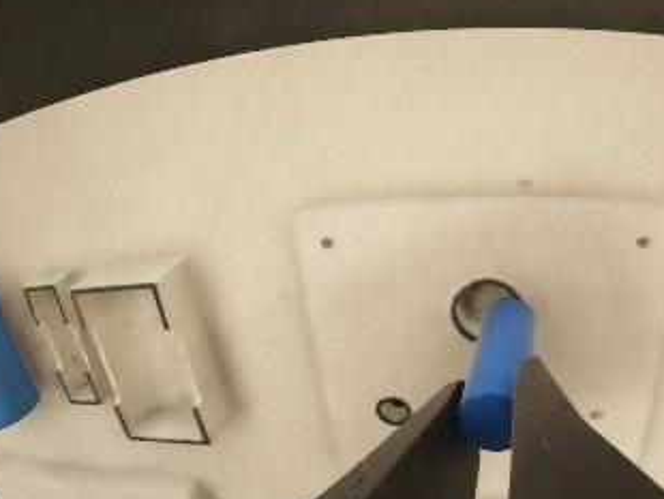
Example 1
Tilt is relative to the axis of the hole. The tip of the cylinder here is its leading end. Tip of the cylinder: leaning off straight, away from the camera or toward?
Away
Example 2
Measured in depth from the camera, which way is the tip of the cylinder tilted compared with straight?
Away from the camera
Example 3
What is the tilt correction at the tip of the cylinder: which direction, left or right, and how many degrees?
Left, 5°
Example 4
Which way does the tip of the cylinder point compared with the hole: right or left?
Right
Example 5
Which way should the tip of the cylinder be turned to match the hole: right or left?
Left
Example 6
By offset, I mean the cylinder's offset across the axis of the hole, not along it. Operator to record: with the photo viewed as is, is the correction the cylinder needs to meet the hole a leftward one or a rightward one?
Leftward
